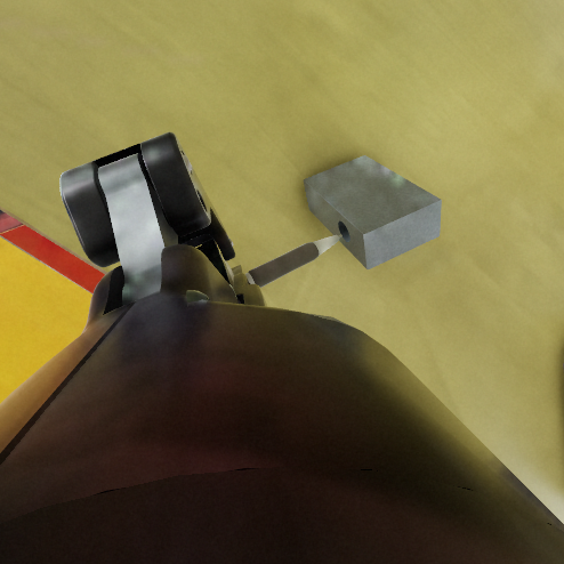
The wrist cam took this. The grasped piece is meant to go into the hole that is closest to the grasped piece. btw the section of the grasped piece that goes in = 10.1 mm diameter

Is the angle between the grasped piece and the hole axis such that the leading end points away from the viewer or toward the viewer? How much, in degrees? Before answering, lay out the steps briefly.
If it were straight, the grasped piece would be seen about 71° from end-on
It's seen about 62° from end-on
Its rear end leans 71 - 62 = 9° toward the viewer, so its leading end points away from the viewer
=> Away, 9°
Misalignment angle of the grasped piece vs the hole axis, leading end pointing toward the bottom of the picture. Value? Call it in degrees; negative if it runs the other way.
-2
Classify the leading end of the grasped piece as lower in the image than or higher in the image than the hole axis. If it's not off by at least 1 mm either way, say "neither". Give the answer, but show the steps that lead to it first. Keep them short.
Leading end at [341, 235], hole at [344, 231]
Gap along the axis ≈ 4.7 mm
Pushed straight in, it lands at [349, 232]
Its miss has a component of 2.6 px toward the bottom of the picture
Scale that way ≈ 1.76 px/mm
Offset = 2.6 / 1.76 = 1.5 mm
=> Lower
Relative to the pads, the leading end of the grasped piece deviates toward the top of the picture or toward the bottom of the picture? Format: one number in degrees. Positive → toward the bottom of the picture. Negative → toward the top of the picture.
0
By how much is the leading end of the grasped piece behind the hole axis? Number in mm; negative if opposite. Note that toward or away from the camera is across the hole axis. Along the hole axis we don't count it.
-7.1
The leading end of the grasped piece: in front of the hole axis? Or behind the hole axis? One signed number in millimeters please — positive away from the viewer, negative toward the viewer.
-7.1
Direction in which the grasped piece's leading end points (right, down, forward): [0.85, -0.39, 0.35]
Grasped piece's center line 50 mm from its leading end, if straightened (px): [259, 272]
